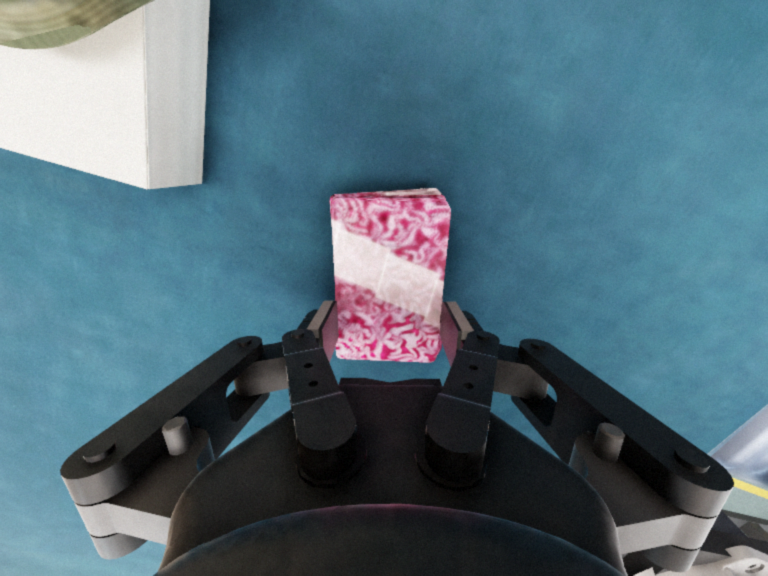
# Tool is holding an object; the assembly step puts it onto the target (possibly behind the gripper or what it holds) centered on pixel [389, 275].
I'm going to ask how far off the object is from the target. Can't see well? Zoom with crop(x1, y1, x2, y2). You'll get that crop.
crop(260, 110, 550, 400)
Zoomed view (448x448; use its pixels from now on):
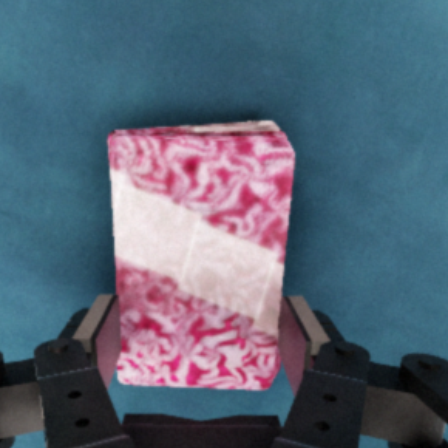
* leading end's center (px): (200, 264)
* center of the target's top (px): (200, 255)
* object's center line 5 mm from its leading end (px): (200, 268)
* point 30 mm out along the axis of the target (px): (202, 290)
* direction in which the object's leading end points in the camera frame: [0.02, -0.29, 0.96]
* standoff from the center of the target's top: 7.8 mm
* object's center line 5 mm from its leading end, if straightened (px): (200, 270)
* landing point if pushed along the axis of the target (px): (199, 256)
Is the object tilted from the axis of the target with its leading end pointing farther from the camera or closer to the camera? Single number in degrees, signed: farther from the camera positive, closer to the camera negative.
6.8
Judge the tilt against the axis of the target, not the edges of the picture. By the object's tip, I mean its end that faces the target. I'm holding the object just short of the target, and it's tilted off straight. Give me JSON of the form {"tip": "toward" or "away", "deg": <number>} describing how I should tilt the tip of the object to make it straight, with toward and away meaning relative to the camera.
{"tip": "toward", "deg": 6.8}
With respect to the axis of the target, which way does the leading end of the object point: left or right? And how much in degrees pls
0.6° right
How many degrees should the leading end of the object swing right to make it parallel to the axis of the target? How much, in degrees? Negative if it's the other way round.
-0.6
